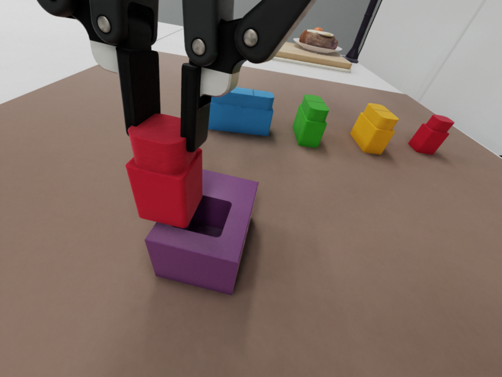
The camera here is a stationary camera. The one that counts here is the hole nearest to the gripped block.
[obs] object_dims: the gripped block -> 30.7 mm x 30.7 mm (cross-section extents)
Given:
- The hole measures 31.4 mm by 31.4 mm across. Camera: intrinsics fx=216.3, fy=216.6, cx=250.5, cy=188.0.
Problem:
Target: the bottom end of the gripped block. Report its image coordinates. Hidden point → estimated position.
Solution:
(172, 205)
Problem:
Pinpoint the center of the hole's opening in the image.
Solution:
(203, 213)
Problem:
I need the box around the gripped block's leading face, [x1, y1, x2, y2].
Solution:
[136, 185, 203, 229]
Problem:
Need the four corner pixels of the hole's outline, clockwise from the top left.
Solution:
(189, 192), (232, 202), (219, 238), (169, 225)
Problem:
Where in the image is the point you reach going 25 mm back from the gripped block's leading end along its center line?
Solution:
(169, 175)
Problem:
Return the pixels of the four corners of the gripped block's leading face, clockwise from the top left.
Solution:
(161, 185), (203, 195), (186, 229), (136, 217)
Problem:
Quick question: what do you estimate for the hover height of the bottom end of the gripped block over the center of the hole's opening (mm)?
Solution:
2
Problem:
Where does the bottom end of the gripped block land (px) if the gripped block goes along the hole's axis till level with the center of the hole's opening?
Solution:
(173, 207)
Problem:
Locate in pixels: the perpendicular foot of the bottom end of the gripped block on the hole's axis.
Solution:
(203, 211)
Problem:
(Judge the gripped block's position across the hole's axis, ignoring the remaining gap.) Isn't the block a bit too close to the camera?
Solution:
No
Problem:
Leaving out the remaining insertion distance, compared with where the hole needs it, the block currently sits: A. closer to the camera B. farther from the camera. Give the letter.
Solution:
B
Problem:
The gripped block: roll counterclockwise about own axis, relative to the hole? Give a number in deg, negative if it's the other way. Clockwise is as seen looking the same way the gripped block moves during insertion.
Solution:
0.9
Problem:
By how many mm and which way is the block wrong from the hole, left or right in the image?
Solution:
19 mm left
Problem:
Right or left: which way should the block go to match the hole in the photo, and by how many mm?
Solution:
Right, 19 mm
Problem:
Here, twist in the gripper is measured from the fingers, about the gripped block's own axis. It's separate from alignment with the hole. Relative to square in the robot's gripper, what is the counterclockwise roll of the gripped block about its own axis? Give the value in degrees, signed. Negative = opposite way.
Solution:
1.6
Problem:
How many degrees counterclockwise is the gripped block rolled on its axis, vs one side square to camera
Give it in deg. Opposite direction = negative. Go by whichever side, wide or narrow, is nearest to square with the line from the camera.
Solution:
-29.1
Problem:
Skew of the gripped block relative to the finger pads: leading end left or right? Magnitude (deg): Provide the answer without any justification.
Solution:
0.4° right
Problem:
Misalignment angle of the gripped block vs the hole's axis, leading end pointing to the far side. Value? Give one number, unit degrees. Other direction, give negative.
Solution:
0.7
